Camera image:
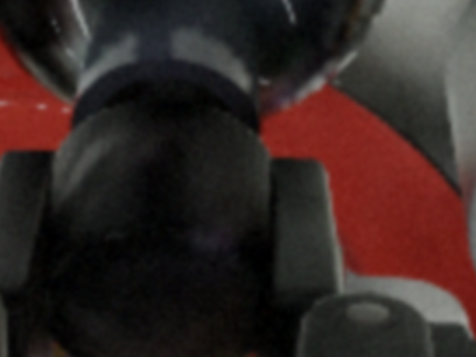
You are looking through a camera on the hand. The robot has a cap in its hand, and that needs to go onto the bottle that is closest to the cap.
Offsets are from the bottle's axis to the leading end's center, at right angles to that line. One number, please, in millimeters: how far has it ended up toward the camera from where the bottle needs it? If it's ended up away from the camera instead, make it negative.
-6 mm
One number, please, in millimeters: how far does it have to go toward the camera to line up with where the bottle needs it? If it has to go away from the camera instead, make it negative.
+6 mm
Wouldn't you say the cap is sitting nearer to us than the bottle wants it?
No
